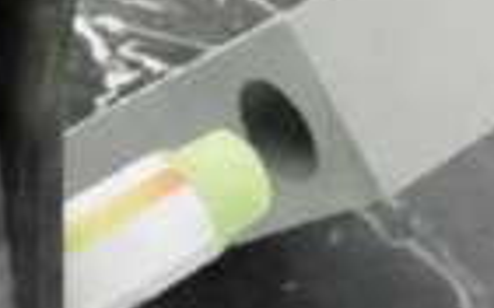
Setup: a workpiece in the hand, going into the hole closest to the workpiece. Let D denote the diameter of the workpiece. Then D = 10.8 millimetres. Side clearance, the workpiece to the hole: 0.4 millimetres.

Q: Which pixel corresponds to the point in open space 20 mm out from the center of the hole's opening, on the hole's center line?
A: (111, 231)

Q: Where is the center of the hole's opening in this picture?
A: (278, 132)

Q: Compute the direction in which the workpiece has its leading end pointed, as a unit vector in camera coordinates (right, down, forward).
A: [0.66, -0.43, 0.62]

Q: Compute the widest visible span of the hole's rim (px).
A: 119 px

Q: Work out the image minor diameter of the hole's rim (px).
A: 57 px

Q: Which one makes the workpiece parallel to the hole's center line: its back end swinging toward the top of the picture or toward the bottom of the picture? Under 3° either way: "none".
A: none

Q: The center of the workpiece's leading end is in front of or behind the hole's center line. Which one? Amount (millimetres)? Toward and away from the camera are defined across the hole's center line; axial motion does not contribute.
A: In front, 7.6 mm

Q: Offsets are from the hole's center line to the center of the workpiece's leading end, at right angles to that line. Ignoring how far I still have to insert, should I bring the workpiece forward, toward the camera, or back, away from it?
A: I should bring it back.

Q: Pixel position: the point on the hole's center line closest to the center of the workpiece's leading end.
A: (202, 177)

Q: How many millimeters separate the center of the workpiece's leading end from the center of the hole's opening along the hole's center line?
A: 9.5 mm

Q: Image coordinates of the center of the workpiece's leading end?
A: (241, 170)

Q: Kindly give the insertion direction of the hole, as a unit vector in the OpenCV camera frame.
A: [0.66, -0.44, 0.61]

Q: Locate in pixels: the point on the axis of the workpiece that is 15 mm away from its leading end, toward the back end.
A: (106, 251)

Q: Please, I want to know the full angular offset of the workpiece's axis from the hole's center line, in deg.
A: 1°
